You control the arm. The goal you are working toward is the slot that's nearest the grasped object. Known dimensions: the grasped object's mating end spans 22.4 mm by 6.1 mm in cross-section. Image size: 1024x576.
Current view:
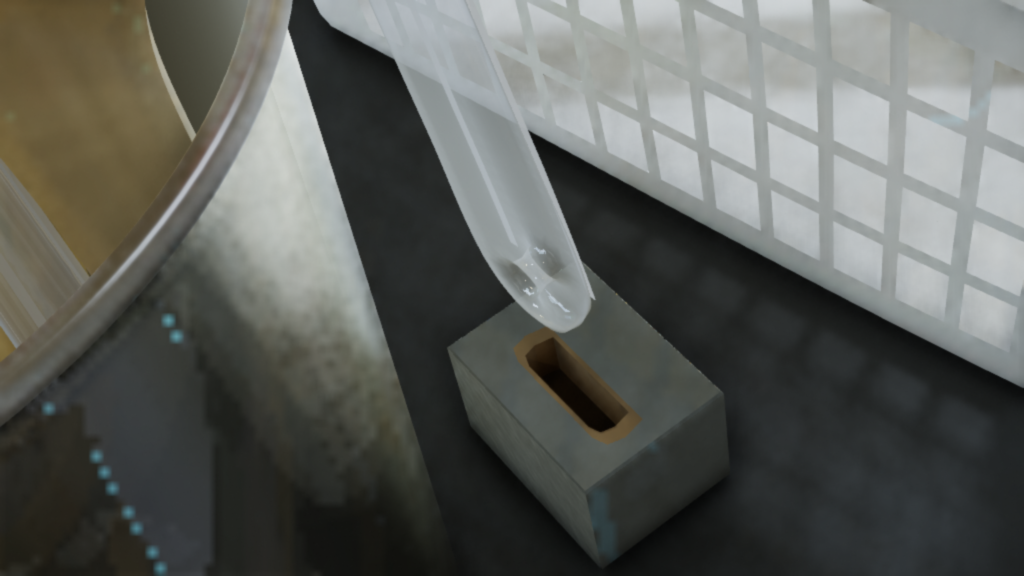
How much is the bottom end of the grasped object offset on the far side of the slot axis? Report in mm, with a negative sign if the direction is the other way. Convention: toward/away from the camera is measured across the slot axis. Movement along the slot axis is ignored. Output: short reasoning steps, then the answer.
Bottom at (551, 316), slot at (574, 384)
Gap along the axis ≈ 22.4 mm
Pushed straight in, it lands at (567, 392)
Its miss has a component of 6.0 px closer to the camera
Scale that way ≈ 4.62 px/mm
Offset = 6.0 / 4.62 = 1.3 mm
Answer: -1.3

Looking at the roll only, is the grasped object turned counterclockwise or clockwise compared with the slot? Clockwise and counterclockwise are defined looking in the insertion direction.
counterclockwise

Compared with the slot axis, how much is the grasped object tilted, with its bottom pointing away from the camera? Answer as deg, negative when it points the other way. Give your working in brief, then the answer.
Bottom at (551, 316)
50 mm back along its center line: (466, 110)
If it were straight, that would be at (507, 107)
The difference has a component of 7.4 px farther from the camera
At about 4.95 px/mm, that's 7.4 / 4.95 = 1.5 mm
Its tail end leans asin(1.5 / 50) = 2° that way, so its bottom points closer to the camera
Answer: -2

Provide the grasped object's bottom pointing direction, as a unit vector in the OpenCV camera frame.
[0.26, 0.61, 0.75]
